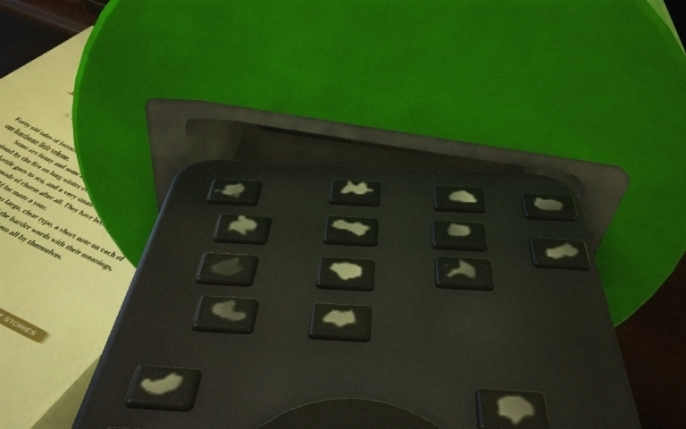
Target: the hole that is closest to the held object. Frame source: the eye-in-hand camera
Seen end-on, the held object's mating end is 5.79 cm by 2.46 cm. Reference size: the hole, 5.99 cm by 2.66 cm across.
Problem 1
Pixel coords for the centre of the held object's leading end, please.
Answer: [372, 219]

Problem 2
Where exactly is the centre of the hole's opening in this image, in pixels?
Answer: [372, 210]

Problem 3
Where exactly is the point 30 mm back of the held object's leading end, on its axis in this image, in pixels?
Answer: [361, 380]

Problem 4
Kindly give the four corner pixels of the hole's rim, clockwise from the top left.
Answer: [184, 112], [587, 176], [536, 295], [194, 238]

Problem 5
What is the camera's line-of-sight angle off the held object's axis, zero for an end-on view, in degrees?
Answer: 42.1 deg

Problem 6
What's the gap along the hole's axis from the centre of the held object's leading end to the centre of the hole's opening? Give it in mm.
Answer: 2.5 mm

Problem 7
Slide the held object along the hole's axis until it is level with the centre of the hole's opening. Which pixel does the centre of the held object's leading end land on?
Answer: [373, 209]

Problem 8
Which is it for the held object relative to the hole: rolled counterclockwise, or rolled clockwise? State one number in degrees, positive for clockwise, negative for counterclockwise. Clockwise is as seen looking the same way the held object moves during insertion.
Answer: -5.1

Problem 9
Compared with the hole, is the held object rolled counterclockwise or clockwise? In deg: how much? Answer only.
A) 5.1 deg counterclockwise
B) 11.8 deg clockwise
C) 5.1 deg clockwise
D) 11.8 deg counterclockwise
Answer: A

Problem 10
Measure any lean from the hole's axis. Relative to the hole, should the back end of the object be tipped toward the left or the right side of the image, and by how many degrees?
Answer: Toward the left side, 3.9 degrees

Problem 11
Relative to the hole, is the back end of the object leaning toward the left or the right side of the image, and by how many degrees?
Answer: Toward the right side, 3.9 degrees

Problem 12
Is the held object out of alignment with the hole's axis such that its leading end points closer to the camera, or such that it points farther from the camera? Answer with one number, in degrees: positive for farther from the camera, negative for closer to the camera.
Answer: 1.2

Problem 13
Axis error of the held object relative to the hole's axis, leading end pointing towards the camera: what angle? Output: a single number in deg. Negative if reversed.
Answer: -1.2
